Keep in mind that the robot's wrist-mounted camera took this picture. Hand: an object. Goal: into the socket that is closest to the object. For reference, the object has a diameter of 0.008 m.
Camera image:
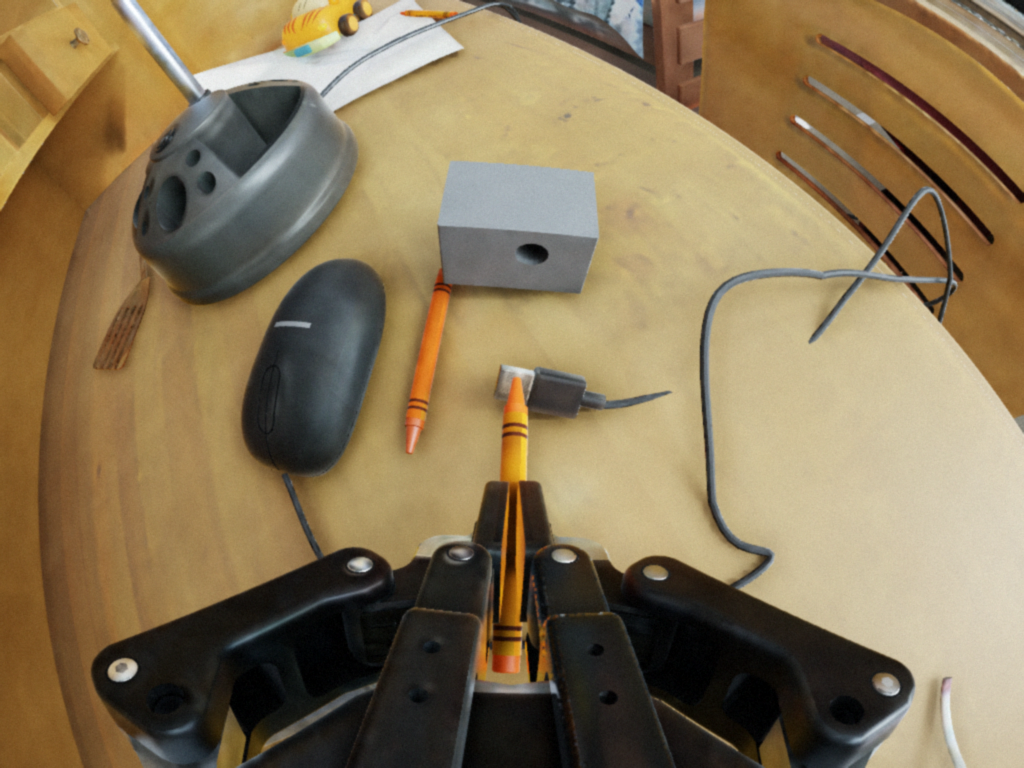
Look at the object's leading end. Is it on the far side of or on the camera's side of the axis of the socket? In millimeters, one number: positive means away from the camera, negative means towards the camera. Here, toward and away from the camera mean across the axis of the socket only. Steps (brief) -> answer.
Leading end at (516, 378), socket at (531, 254)
Gap along the axis ≈ 50.6 mm
Pushed straight in, it lands at (522, 257)
Its miss has a component of 3.0 px away from the camera
Scale that way ≈ 1.64 px/mm
Offset = 3.0 / 1.64 = 1.8 mm
Answer: 1.8

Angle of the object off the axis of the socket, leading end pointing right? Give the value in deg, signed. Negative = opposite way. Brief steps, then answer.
Leading end at (516, 378)
50 mm back along its center line: (511, 530)
If it were straight, that would be at (509, 532)
The difference has a component of 2.3 px right
At about 3.43 px/mm, that's 2.3 / 3.43 = 0.7 mm
Its back end leans asin(0.7 / 50) = 1° that way, so its leading end points left
Answer: -1

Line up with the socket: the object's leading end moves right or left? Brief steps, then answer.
Leading end at (516, 378), socket at (531, 254)
Gap along the axis ≈ 50.6 mm
Pushed straight in, it lands at (522, 257)
Its miss has a component of 8.9 px left
Scale that way ≈ 2.64 px/mm
Offset = 8.9 / 2.64 = 3.4 mm
Answer: Right

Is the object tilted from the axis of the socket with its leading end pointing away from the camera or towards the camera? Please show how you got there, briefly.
If it were straight, the object would be seen about 66° from end-on
It's seen about 61° from end-on
Its back end leans 66 - 61 = 5° towards the camera, so its leading end points away from the camera
Answer: Away
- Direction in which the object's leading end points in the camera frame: [0.04, -0.88, 0.48]
